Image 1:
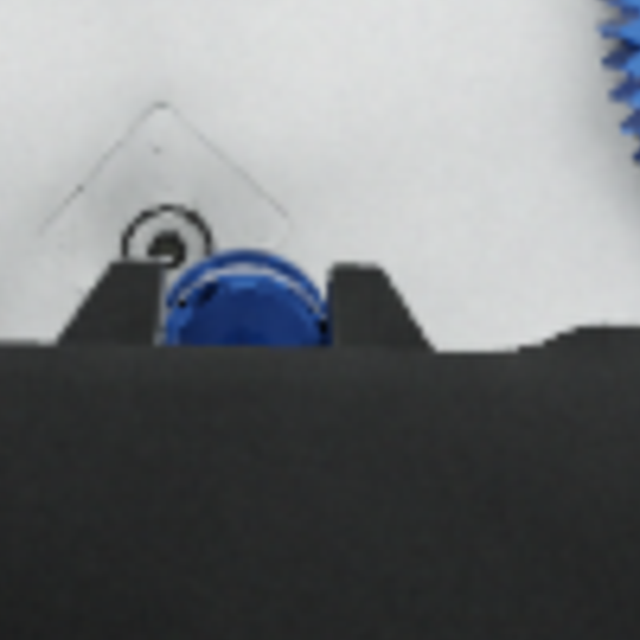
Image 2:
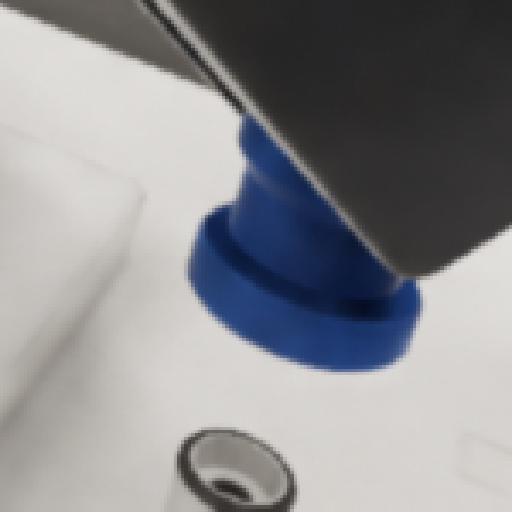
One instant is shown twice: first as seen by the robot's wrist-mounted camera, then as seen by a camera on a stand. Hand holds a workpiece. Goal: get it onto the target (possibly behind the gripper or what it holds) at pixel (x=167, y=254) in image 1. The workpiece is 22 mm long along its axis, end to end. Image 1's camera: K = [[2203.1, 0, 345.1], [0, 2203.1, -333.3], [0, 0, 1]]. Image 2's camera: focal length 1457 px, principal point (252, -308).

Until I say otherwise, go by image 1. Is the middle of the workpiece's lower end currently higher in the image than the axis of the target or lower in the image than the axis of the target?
lower

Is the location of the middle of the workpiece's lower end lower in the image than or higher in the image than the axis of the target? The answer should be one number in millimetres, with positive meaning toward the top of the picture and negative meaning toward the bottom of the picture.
-4.7

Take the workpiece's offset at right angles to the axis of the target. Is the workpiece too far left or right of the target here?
right

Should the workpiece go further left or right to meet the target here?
left

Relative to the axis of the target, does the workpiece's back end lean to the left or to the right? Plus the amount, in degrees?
left, 3°

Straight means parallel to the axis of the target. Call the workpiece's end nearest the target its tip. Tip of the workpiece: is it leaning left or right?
Right.
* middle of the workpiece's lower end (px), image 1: (244, 338)
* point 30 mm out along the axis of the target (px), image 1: (174, 304)
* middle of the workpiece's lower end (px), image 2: (296, 307)
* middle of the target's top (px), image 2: (239, 468)
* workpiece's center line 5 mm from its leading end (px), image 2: (320, 230)
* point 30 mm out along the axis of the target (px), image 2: (377, 59)
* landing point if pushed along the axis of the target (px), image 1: (234, 308)
